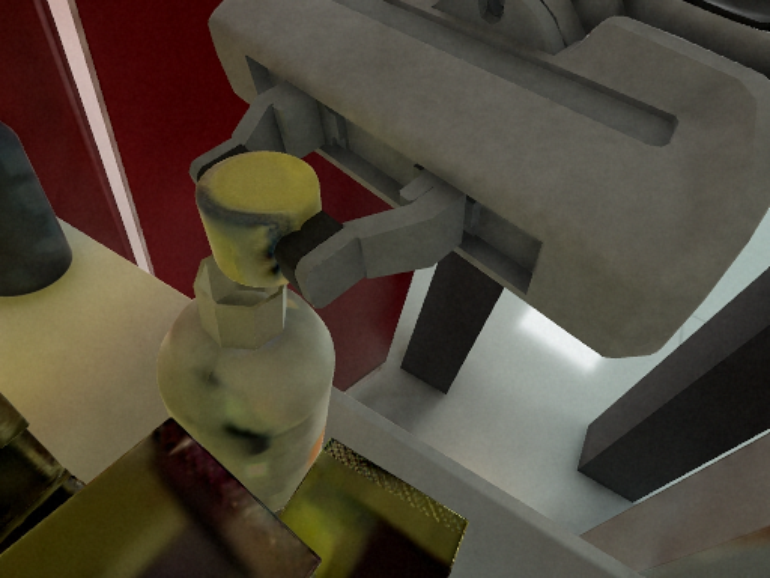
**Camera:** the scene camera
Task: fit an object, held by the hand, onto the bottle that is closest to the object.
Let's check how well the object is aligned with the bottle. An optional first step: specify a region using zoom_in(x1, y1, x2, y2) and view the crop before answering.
zoom_in(170, 150, 390, 370)
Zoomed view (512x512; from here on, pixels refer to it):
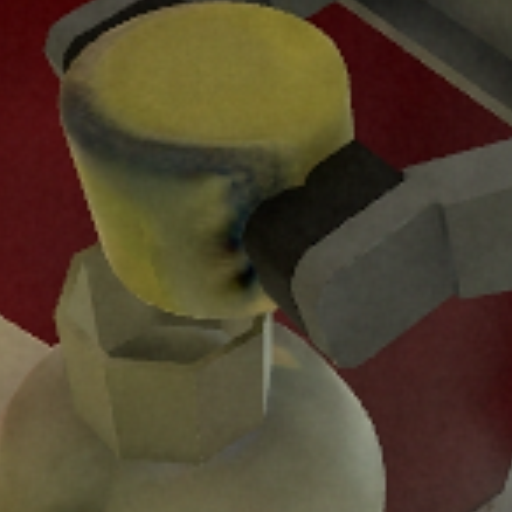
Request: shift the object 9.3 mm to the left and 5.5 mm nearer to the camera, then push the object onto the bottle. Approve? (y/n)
No. Swing the object's top 7° to the right, pivoting on its lower end. Then make that move, and push it straight on.
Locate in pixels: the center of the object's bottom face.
(236, 229)
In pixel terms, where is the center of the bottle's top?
(168, 292)
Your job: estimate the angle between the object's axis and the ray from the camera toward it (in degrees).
47°
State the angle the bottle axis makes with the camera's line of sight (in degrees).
43°
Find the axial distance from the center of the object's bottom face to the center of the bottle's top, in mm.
5.9 mm
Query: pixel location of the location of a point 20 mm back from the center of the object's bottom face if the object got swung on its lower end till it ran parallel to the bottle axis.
(233, 111)
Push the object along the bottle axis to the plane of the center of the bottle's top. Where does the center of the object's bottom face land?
(237, 260)
